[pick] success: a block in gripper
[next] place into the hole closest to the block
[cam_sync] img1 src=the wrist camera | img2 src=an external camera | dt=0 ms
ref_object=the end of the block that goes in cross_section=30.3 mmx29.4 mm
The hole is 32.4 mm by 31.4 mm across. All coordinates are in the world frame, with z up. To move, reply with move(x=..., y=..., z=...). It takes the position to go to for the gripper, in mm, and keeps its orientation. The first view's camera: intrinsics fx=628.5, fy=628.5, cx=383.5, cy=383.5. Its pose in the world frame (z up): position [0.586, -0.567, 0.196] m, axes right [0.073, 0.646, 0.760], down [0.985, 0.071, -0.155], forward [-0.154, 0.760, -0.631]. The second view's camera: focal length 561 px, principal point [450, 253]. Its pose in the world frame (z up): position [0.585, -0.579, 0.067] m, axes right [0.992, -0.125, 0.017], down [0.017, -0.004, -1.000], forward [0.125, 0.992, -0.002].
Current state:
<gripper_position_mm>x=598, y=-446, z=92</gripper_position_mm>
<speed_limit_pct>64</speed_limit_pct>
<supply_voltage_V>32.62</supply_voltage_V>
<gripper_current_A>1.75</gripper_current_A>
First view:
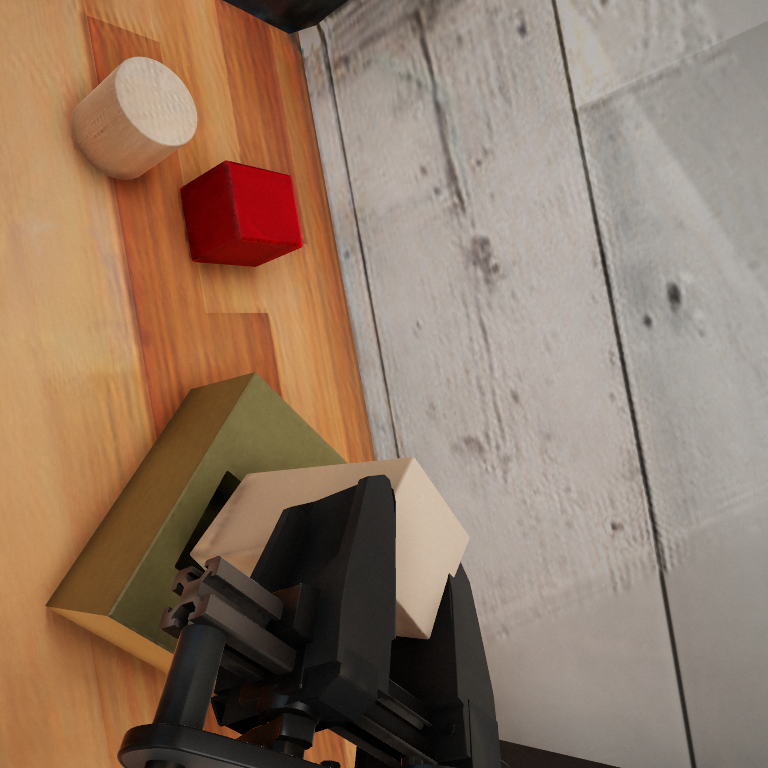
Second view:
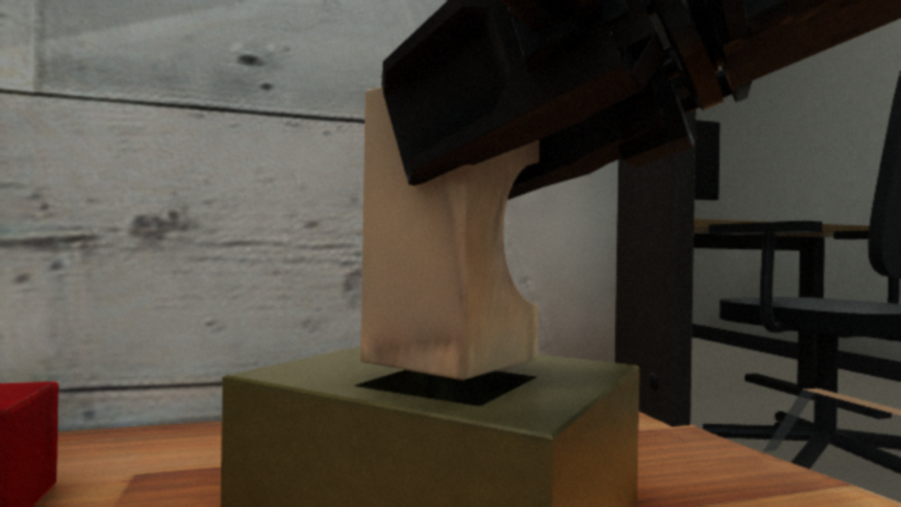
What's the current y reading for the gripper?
-446 mm
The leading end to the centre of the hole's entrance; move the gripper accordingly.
move(x=598, y=-446, z=87)
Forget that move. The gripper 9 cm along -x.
move(x=508, y=-446, z=92)
